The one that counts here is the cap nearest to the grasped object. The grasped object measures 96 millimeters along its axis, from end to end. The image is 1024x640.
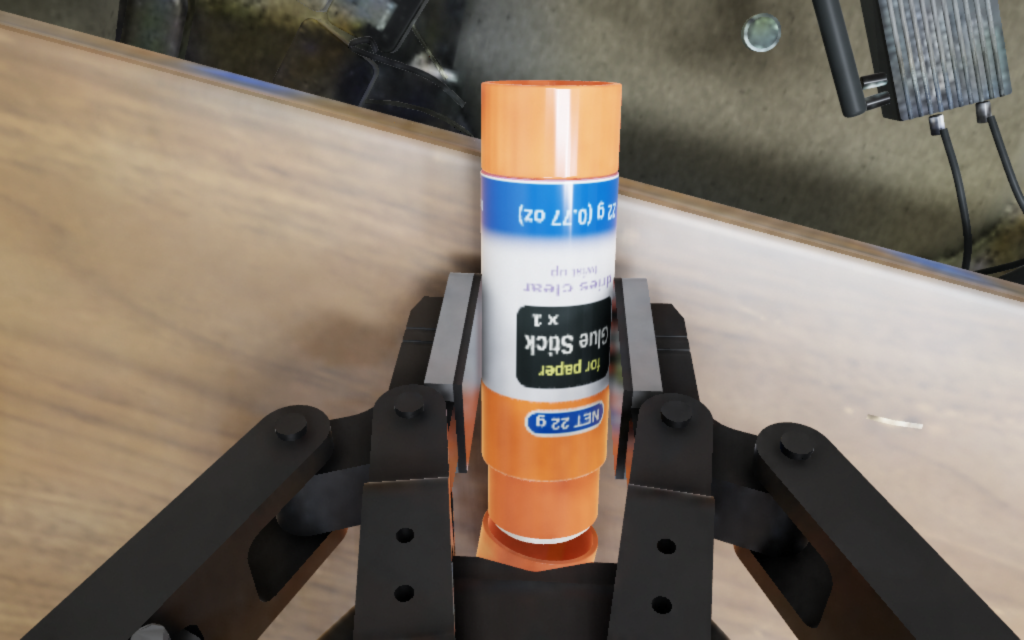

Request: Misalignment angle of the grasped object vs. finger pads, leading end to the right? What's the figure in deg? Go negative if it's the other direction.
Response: 0

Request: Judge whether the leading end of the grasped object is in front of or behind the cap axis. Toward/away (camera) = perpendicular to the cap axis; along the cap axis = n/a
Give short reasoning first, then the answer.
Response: Leading end at [542, 518], cap at [540, 528]
Gap along the axis ≈ 4.9 mm
Pushed straight in, it lands at [538, 537]
Its miss has a component of 8.9 px toward the viewer
Scale that way ≈ 2.3 px/mm
Offset = 8.9 / 2.3 = 3.9 mm
Answer: In front

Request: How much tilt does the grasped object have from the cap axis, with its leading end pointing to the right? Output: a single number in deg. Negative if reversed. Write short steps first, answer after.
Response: Leading end at [542, 518]
50 mm back along its center line: [546, 308]
If it were straight, that would be at [586, 312]
The difference has a component of 39.4 px to the left
At about 4.78 px/mm, that's 39.4 / 4.78 = 8.2 mm
Its rear end leans asin(8.2 / 50) = 9° that way, so its leading end points to the right
Answer: 9

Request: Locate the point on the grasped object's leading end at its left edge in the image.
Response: [493, 514]

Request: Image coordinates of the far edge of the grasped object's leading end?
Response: [547, 494]

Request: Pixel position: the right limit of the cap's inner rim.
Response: [593, 541]

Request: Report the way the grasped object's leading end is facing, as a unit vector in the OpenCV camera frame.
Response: [-0.01, 0.95, 0.30]
